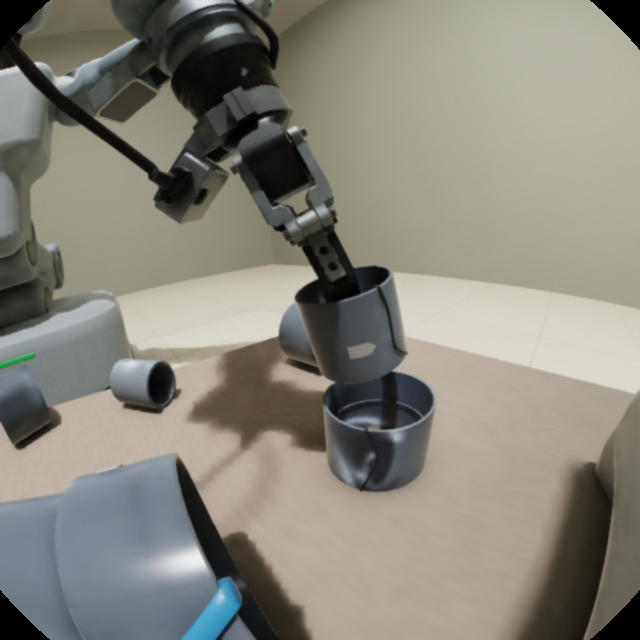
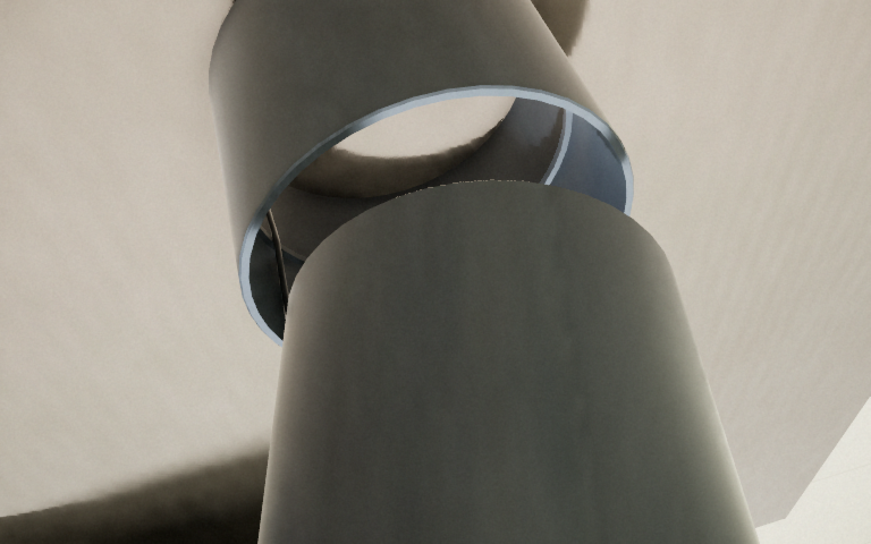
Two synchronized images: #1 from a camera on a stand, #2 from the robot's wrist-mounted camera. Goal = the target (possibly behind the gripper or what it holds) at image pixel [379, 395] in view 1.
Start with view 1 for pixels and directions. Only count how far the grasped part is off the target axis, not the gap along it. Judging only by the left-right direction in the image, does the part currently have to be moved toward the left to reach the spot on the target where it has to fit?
No
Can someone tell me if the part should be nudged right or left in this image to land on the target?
It should be nudged right.
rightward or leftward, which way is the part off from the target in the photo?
leftward
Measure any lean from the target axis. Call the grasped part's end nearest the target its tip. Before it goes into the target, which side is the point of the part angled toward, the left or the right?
It's angled toward the right.
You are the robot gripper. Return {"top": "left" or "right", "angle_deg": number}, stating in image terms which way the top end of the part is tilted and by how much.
{"top": "left", "angle_deg": 12}
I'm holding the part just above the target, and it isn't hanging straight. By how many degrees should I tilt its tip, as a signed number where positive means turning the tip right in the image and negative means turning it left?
-12°
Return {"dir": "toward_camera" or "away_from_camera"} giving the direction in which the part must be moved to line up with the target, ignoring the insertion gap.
{"dir": "toward_camera"}
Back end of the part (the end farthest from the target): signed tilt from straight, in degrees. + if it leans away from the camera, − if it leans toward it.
-8°
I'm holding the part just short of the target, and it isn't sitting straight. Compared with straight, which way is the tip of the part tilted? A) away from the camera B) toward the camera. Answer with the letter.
A
